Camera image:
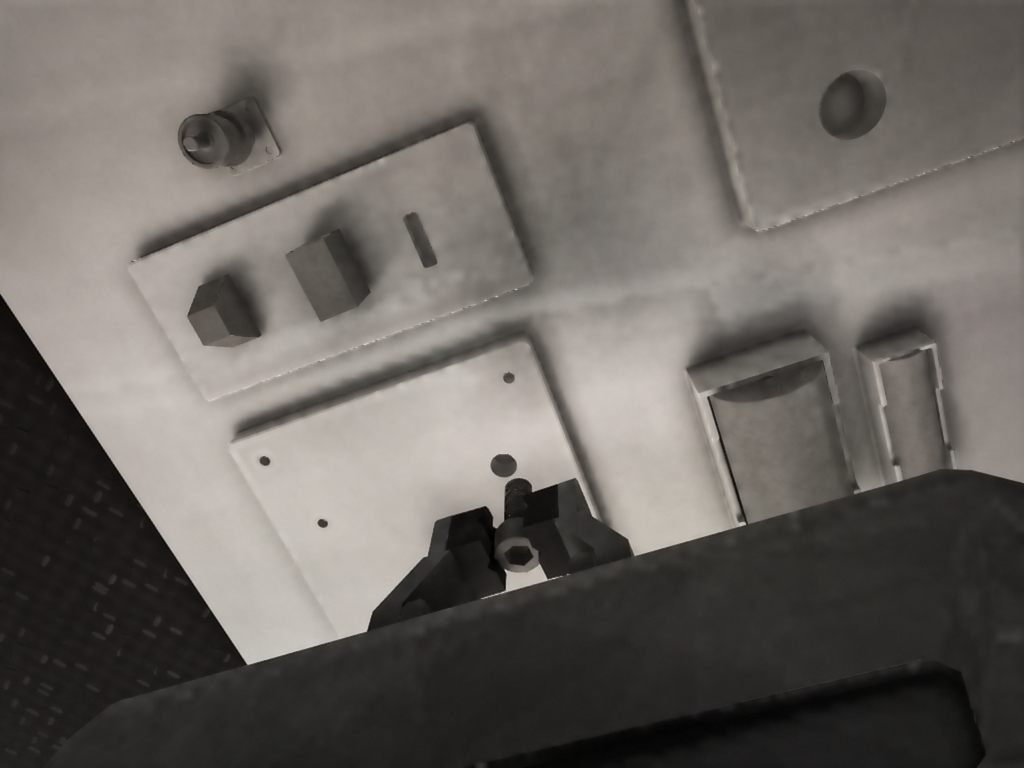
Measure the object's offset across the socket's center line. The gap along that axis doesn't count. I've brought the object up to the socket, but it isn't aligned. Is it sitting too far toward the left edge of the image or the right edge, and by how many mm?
The right edge, 5.3 mm
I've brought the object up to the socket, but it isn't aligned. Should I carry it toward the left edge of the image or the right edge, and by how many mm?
The left edge, 5.3 mm
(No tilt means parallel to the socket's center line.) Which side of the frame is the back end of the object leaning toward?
Right
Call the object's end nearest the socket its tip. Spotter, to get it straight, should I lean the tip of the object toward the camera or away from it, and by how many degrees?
Away from the camera, 7.0°
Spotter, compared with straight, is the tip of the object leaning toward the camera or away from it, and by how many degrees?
Toward the camera, 7.0°
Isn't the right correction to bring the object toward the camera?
No
